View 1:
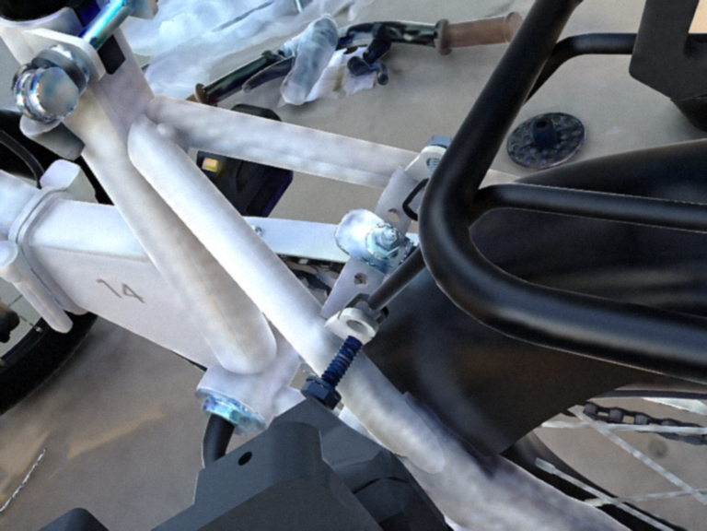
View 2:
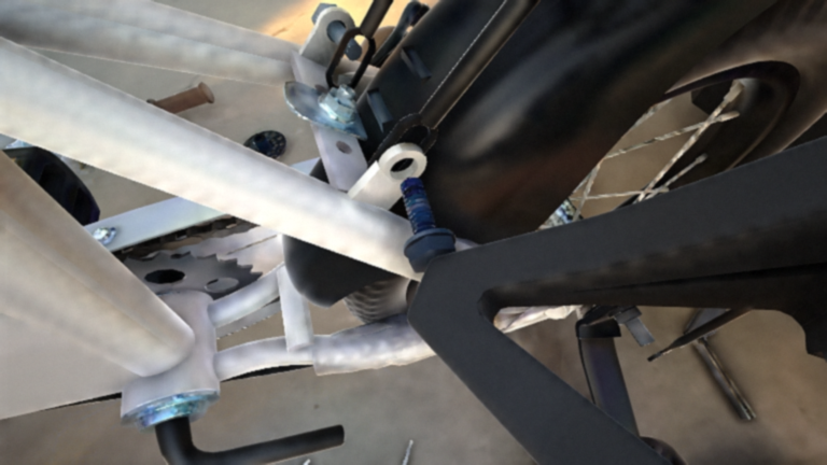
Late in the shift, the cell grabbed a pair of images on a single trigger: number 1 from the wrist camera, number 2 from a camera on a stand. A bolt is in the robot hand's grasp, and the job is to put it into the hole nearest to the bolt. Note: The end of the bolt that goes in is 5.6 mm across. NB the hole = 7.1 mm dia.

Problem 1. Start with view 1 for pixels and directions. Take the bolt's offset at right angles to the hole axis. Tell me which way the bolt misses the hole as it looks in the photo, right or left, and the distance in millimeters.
Right, 1 millimeter

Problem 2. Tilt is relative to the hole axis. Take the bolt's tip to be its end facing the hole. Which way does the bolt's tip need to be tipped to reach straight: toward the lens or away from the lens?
Away from the lens, by 5°.

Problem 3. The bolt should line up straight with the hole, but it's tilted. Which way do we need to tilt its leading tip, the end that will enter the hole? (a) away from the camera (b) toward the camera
a

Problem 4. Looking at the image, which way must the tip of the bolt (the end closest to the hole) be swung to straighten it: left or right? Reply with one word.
left

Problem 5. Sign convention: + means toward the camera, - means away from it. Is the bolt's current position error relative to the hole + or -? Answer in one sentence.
The error is -.
